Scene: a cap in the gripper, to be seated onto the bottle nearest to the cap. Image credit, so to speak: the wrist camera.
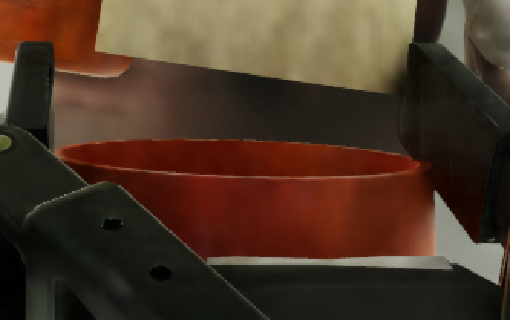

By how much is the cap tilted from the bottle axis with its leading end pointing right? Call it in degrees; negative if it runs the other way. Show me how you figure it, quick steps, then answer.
Leading end at [234, 153]
10 mm back along its center line: [234, 205]
If it were straight, that would be at [228, 204]
The difference has a component of 6.4 px right
At about 5.11 px/mm, that's 6.4 / 5.11 = 1.3 mm
Its rear end leans asin(1.3 / 10) = 7° that way, so its leading end points left
Final answer: -7

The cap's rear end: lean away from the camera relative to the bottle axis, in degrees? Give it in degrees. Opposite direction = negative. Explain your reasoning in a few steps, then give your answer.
Leading end at [234, 153]
10 mm back along its center line: [234, 205]
If it were straight, that would be at [228, 204]
The difference has a component of 0.1 px towards the camera
At about 0.84 px/mm, that's 0.1 / 0.84 = 0.1 mm
Its rear end leans asin(0.1 / 10) = 1° that way, so its leading end points away from the camera
Final answer: -1

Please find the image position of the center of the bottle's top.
[246, 73]

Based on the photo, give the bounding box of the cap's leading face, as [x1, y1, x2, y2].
[49, 138, 432, 178]

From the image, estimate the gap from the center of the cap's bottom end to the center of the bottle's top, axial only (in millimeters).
16.2

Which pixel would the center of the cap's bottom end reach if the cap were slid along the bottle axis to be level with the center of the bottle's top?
[244, 73]
